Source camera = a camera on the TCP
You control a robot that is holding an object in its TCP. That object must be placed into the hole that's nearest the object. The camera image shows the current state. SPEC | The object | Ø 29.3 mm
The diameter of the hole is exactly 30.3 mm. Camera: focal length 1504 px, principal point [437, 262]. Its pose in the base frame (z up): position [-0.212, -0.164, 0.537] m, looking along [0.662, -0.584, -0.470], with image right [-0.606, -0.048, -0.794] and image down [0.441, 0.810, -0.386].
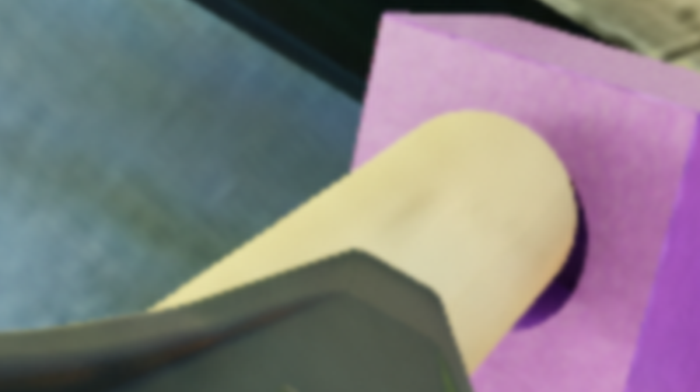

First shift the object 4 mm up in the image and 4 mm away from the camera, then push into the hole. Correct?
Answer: Not yet. That move goes the wrong way. Tilt the object's back end 14 degrees up in the image and 11 degrees away from the camera, pivoting on its leading end. Move the object 4 mm down in the image and 4 mm away from the camera. Then guide it straight in.

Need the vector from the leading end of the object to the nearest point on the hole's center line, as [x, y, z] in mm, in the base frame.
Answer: [4.8, 2.7, -1.1]

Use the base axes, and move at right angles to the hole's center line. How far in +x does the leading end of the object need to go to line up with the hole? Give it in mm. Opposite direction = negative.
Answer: 5
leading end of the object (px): [480, 207]
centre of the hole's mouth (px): [499, 233]
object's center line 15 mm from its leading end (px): [444, 239]
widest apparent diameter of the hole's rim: 199 px
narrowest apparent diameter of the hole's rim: 169 px
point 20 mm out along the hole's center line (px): [425, 248]
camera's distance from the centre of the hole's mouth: 22.9 cm
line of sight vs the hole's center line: 32 degrees
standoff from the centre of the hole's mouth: 10 mm
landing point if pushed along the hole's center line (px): [514, 201]
